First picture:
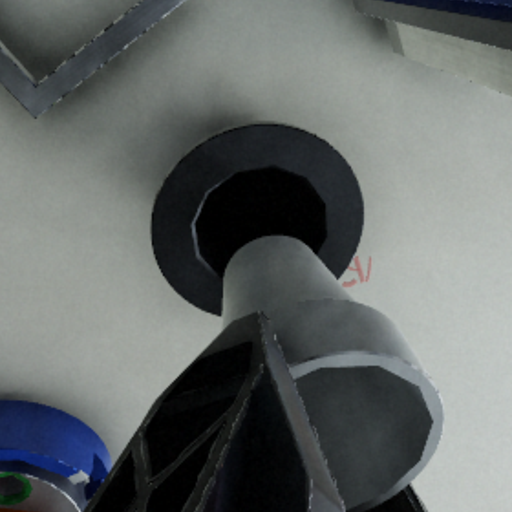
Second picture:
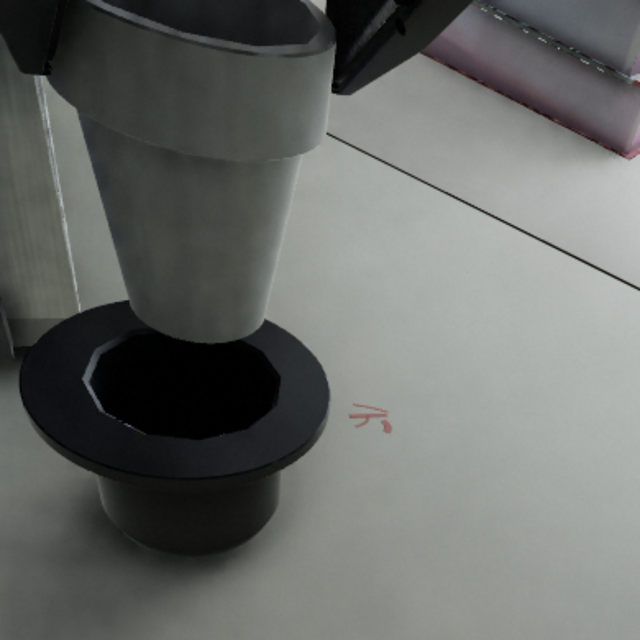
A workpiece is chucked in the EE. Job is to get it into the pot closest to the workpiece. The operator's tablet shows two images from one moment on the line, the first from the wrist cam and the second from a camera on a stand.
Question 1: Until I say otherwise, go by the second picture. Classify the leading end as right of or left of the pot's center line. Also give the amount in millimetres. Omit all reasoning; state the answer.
right, 2 mm
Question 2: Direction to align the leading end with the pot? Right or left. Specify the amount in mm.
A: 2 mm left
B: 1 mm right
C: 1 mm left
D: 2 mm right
A
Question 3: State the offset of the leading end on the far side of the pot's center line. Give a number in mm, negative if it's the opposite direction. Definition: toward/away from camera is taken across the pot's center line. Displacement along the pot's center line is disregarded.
-1
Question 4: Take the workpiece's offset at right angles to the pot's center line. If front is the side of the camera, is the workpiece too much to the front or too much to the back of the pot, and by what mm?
Too much to the front, 1 mm.
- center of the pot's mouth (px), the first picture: [261, 231]
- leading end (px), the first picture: [271, 277]
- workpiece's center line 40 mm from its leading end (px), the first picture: [323, 424]
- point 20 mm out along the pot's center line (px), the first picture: [279, 274]
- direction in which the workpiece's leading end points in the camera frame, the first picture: [-0.16, -0.47, 0.87]
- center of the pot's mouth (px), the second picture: [187, 378]
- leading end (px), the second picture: [199, 305]
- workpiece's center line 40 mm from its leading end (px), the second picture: [194, 27]
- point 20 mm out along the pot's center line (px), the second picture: [181, 278]
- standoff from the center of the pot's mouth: 16 mm
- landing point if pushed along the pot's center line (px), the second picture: [203, 383]
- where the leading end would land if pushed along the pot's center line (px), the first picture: [257, 242]
